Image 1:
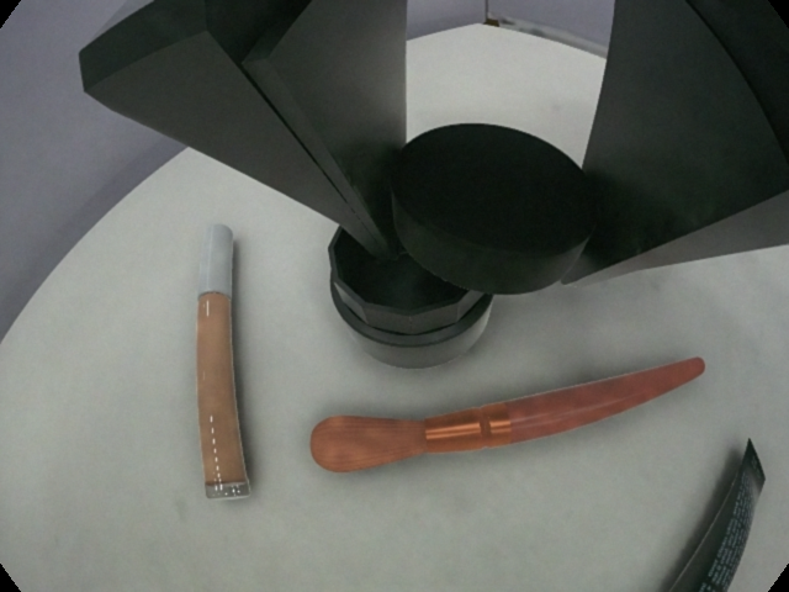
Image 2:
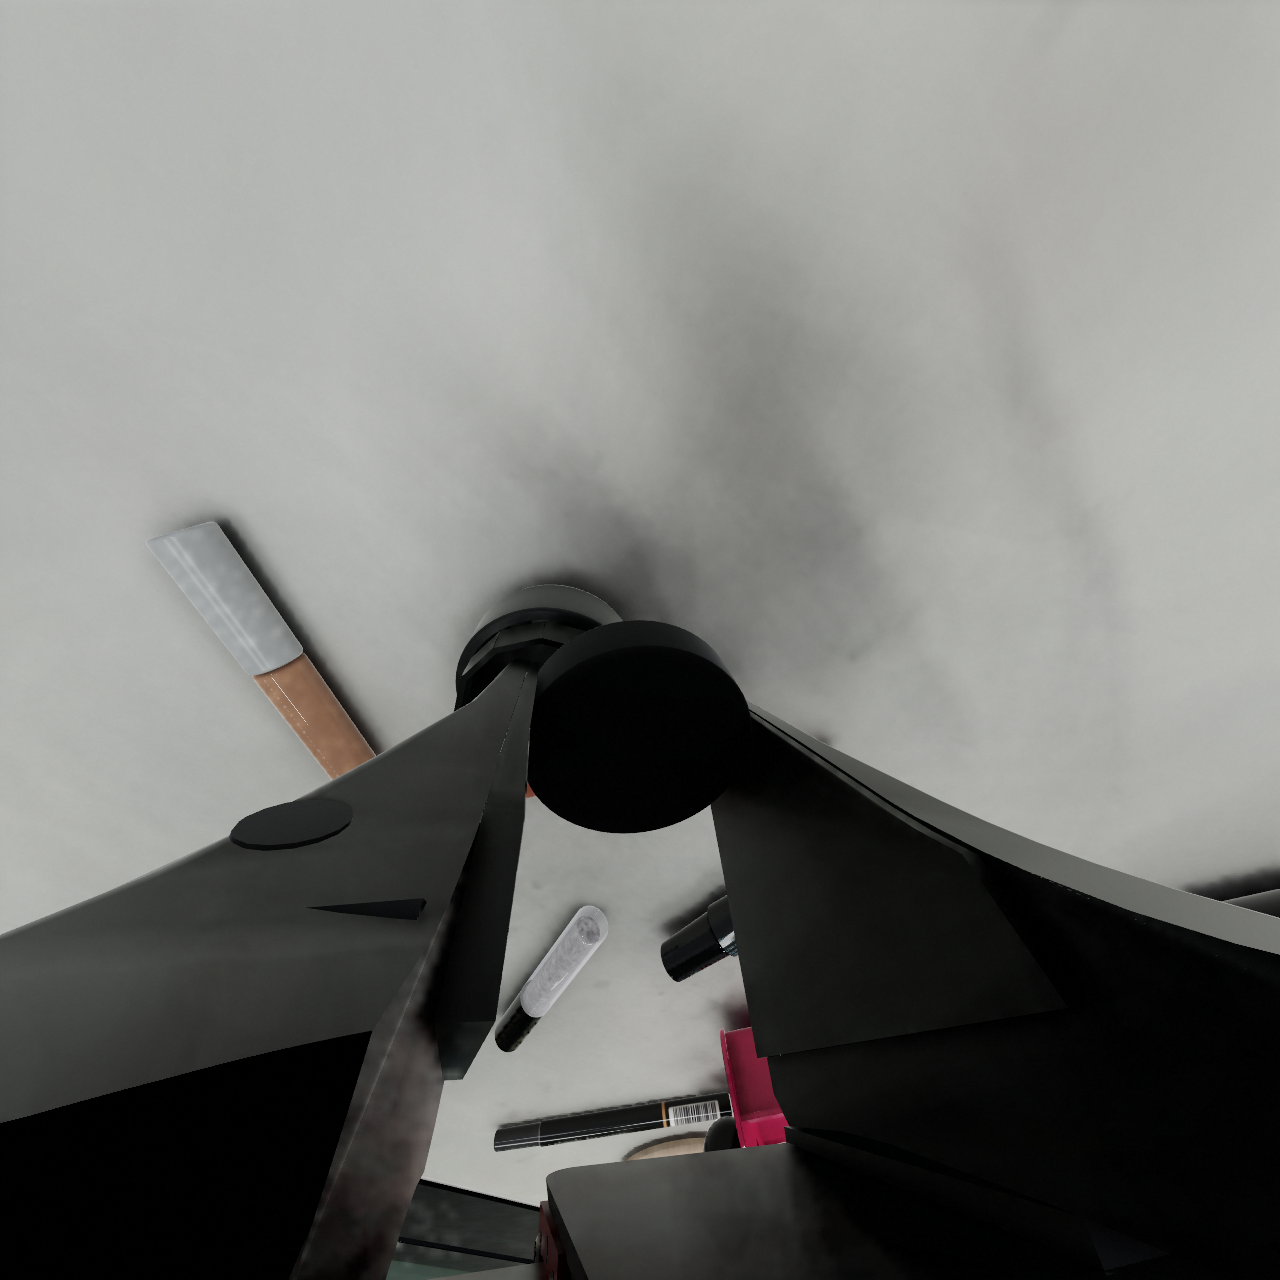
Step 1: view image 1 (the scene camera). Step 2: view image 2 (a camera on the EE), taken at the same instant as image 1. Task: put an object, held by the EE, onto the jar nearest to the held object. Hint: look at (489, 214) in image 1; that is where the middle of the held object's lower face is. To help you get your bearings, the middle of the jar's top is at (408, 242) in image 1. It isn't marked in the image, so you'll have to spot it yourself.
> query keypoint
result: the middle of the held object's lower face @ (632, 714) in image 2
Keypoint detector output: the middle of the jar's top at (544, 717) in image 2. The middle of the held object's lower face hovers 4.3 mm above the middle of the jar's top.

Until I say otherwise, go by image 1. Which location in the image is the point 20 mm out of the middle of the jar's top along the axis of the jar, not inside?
(400, 178)
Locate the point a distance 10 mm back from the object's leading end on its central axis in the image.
(496, 182)
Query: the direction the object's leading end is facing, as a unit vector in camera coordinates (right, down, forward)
[0.05, 0.53, 0.84]
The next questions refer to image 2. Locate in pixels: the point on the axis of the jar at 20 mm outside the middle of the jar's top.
(532, 778)
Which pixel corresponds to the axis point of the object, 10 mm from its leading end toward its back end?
(638, 742)
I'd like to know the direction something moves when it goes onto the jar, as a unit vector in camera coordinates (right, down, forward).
[-0.07, -0.45, 0.89]
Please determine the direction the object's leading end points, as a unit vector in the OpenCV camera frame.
[-0.14, -0.44, 0.89]
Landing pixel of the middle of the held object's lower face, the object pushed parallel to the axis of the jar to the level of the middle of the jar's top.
(631, 703)
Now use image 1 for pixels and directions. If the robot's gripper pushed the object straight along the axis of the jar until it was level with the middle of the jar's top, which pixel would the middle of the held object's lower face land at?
(488, 226)
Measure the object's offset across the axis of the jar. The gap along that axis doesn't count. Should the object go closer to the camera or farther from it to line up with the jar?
Closer
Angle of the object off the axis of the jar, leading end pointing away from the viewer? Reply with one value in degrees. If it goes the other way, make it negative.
-0.8
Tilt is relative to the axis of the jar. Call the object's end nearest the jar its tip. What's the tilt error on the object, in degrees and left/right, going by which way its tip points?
3.9° left
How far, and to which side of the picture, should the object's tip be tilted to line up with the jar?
3.9° to the right
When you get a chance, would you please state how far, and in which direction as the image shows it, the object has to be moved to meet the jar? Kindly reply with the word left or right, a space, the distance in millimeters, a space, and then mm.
left 19.8 mm
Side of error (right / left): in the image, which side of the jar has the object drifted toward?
Right
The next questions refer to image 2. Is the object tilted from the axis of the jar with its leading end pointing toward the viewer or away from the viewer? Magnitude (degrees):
Away, 0.6°
